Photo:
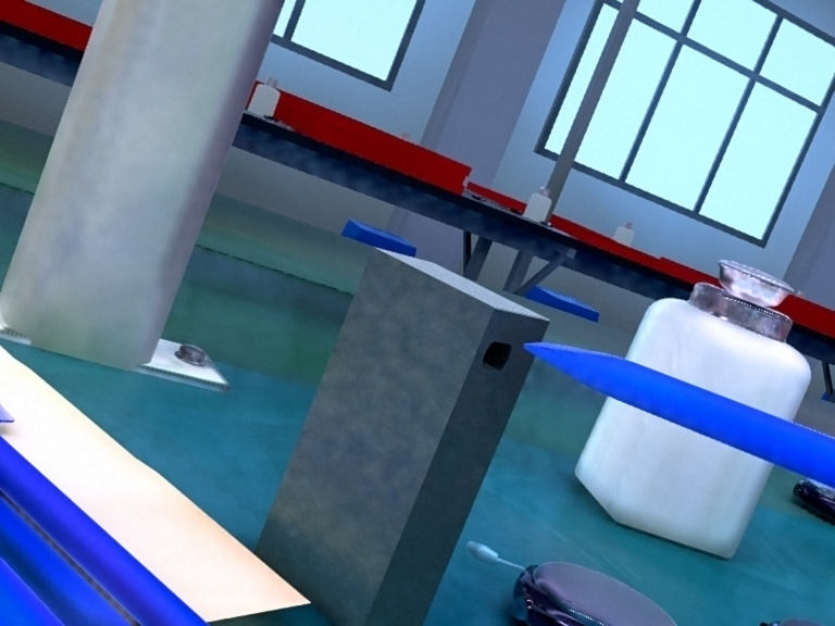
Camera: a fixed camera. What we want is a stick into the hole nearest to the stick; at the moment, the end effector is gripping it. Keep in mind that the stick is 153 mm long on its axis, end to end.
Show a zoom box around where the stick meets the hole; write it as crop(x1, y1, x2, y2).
crop(480, 260, 670, 450)
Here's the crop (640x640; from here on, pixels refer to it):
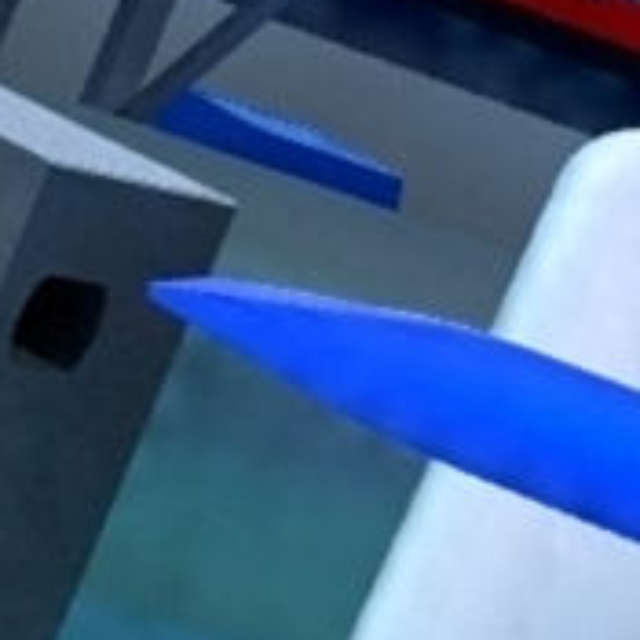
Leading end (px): (178, 284)
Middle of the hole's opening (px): (58, 324)
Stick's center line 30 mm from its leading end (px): (600, 451)
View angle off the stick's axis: 61°
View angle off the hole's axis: 57°
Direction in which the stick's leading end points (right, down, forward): [-0.76, -0.31, 0.57]
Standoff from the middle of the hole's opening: 8 mm
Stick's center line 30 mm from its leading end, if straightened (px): (573, 487)
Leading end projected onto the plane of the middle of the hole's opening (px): (78, 233)
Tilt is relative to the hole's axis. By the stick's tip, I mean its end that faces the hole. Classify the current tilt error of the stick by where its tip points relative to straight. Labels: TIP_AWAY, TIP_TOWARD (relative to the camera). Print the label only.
TIP_TOWARD
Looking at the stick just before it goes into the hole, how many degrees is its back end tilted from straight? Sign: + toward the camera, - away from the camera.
-2°
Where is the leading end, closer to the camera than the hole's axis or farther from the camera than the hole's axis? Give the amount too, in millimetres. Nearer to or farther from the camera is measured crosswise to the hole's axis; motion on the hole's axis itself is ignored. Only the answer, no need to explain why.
Closer, 3 mm
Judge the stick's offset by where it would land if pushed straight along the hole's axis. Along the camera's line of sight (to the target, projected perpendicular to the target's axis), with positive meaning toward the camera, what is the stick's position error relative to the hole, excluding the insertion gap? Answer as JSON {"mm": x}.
{"mm": 3}
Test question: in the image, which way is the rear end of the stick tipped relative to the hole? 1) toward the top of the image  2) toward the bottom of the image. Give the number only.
1
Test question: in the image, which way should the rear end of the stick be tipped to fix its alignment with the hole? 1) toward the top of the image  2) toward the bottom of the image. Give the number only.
2
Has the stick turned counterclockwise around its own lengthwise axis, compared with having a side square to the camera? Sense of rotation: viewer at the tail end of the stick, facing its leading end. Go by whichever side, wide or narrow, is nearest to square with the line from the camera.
Yes
